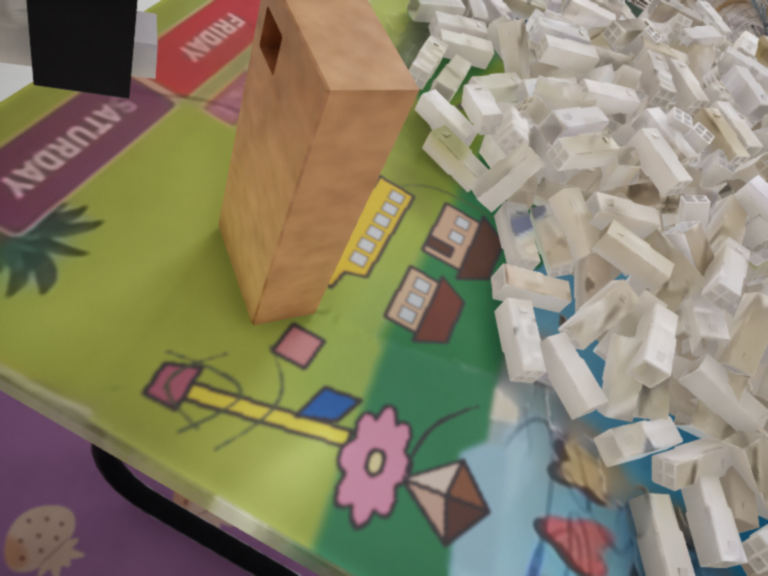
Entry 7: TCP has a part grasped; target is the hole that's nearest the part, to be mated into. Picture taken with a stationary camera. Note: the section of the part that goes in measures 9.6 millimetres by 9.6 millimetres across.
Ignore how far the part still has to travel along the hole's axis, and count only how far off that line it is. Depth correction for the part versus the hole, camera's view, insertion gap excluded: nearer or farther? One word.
farther

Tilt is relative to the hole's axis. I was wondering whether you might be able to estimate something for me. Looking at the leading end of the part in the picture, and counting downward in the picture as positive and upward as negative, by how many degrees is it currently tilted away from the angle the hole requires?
+7°

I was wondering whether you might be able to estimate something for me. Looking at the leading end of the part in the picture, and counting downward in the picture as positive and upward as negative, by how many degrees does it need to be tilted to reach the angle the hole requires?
-7°

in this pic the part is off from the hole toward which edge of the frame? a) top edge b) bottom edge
b

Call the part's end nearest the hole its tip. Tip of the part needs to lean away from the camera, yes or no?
Yes

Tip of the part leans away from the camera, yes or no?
No

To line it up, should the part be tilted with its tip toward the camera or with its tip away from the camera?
Tilt it 8° with its tip away from the camera.
